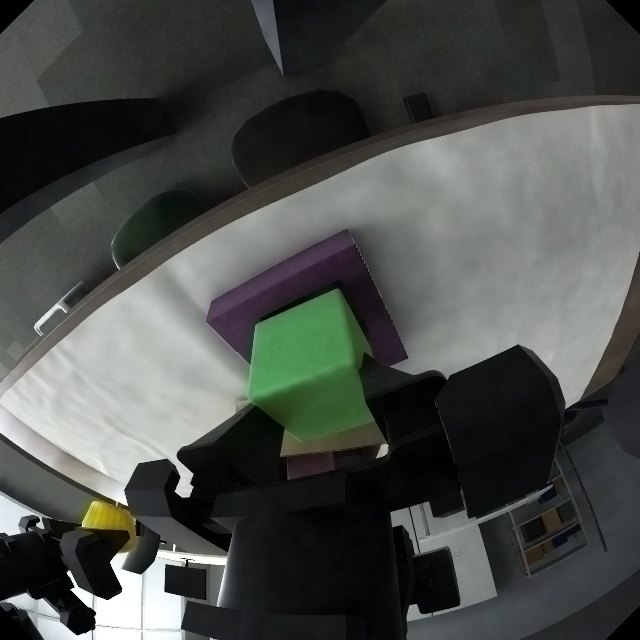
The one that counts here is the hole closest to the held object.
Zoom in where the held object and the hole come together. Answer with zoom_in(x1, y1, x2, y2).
zoom_in(180, 210, 410, 440)
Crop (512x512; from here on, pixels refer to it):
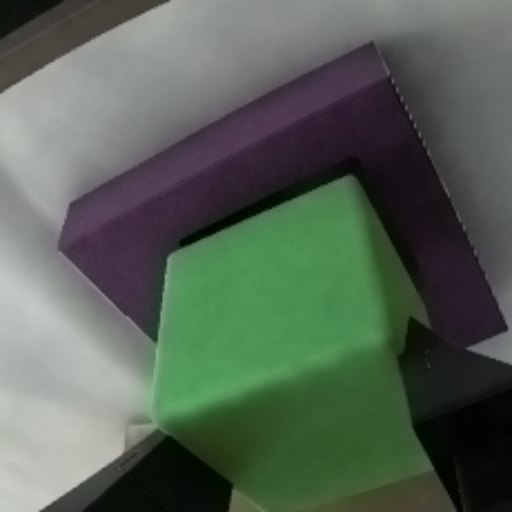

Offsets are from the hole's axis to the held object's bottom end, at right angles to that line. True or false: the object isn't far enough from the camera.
True

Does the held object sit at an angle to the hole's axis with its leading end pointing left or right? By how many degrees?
1° right

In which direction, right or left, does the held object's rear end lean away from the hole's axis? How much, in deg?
1° left

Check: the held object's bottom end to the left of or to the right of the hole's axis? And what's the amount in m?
0.003 m left

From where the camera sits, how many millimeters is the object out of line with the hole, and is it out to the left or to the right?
3 mm, to the left

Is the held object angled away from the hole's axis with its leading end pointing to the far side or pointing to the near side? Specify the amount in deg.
1° to the far side
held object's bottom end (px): (302, 280)
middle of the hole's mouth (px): (309, 264)
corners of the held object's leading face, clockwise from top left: (166, 252), (353, 170), (424, 304), (263, 365)
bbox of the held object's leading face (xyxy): [166, 170, 424, 365]
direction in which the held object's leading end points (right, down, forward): [-0.08, -0.64, 0.76]
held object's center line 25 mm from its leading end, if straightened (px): (310, 342)
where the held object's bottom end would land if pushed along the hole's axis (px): (299, 259)
